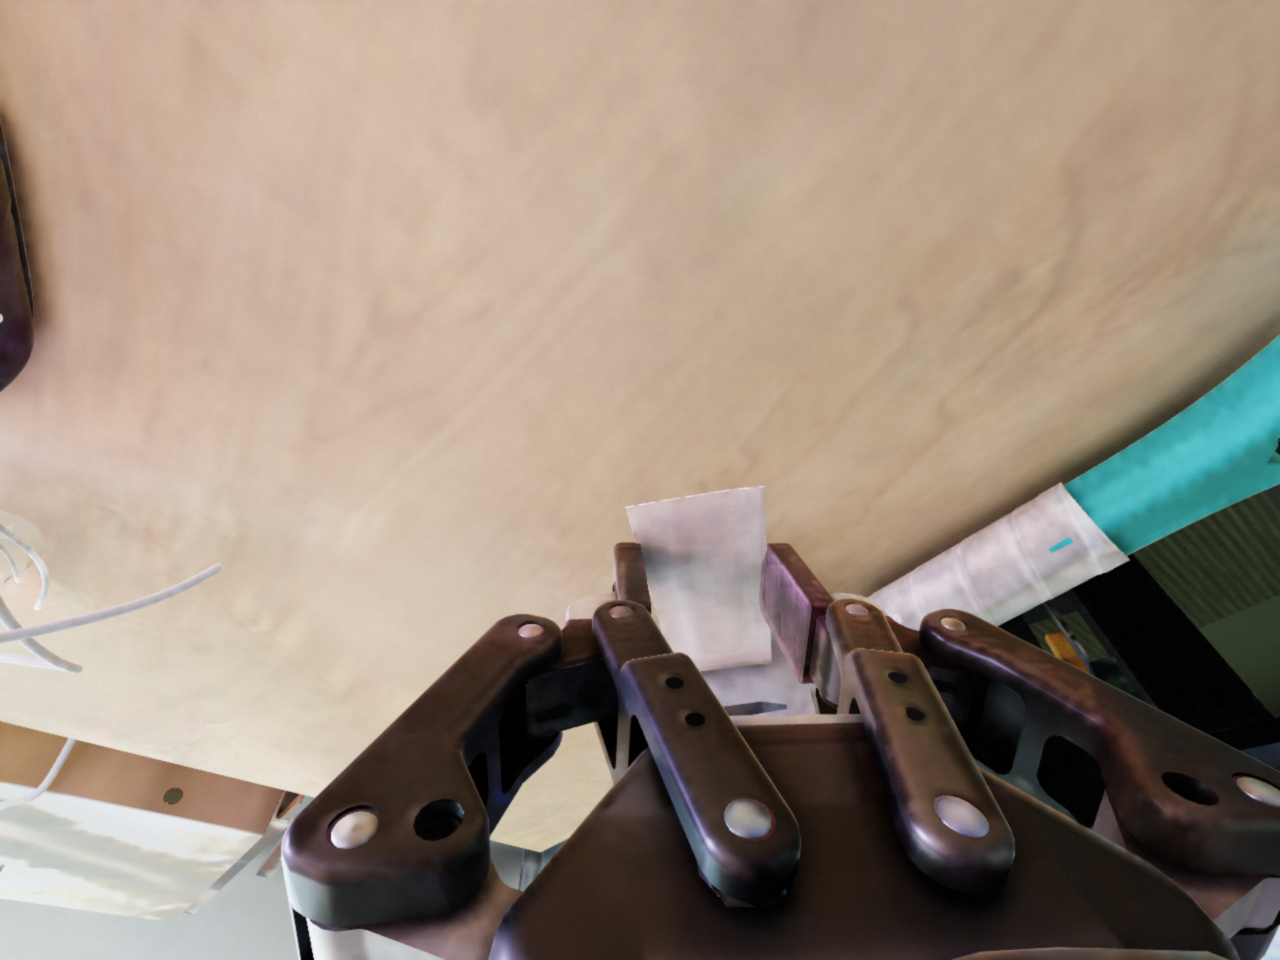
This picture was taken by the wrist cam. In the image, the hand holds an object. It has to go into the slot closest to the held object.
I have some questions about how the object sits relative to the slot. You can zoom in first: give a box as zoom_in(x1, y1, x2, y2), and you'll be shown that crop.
zoom_in(510, 390, 920, 800)
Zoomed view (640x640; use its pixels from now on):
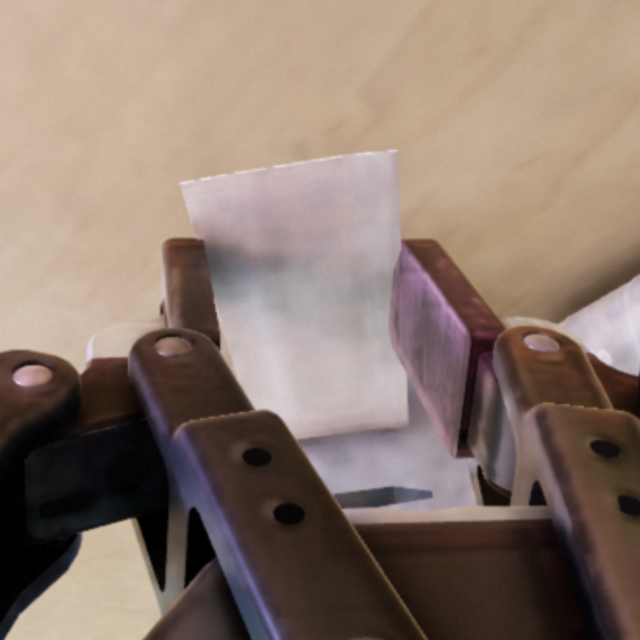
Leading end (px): [332, 434]
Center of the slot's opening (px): [343, 502]
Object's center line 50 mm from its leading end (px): [312, 318]
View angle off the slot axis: 27°
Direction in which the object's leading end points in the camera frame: [0.18, 0.68, 0.71]
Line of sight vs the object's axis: 26°
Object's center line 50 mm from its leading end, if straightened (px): [304, 302]
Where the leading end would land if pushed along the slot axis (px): [333, 437]
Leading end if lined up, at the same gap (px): [343, 500]

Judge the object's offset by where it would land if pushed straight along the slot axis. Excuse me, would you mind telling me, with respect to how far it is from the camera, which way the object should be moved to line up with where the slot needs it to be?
Nearer the camera

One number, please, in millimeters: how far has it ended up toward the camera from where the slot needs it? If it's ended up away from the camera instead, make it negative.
-16 mm

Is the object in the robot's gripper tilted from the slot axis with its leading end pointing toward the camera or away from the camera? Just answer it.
Away

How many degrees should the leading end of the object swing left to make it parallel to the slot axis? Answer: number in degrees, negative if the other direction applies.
-1

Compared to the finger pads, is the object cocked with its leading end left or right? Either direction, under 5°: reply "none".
Right
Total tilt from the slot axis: 5°
